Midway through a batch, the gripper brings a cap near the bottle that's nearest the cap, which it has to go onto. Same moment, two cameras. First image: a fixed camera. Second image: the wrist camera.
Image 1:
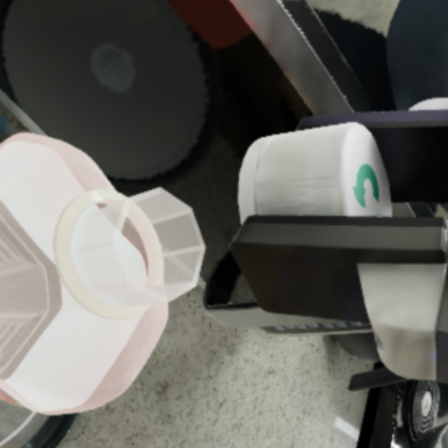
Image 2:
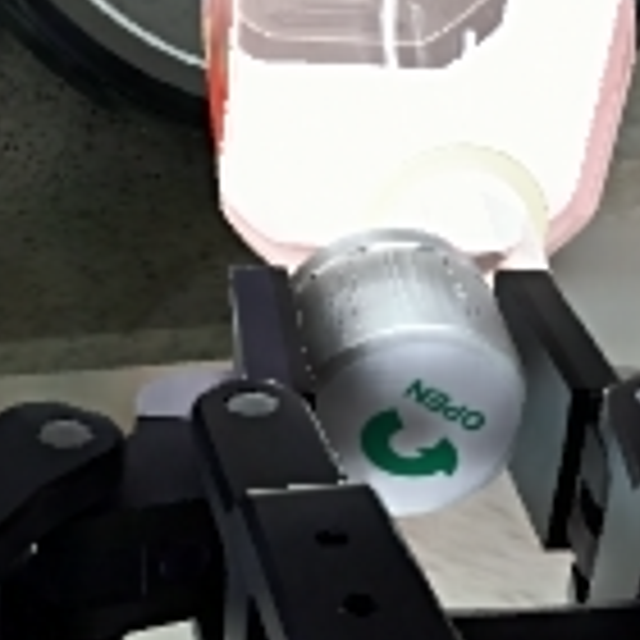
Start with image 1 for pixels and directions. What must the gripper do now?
Swing the cap's rear end 6 degrees toward the top of the picture and 3 degrees to the near side, pivoting on its leading end. Shift the cap 2.0 mm toward the bottom of the picture and 21.0 mm to the near side. Then guide it straight on.
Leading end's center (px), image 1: [276, 207]
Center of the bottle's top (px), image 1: [162, 244]
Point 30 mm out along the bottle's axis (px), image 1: [272, 219]
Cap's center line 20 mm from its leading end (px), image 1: [358, 197]
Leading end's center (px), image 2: [380, 325]
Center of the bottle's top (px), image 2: [479, 310]
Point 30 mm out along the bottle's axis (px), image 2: [516, 448]
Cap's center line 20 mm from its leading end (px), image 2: [402, 414]
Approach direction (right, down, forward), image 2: [0.01, -0.57, 0.82]
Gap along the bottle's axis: 16.3 mm
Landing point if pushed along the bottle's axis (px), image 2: [368, 255]
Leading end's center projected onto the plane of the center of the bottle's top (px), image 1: [224, 220]
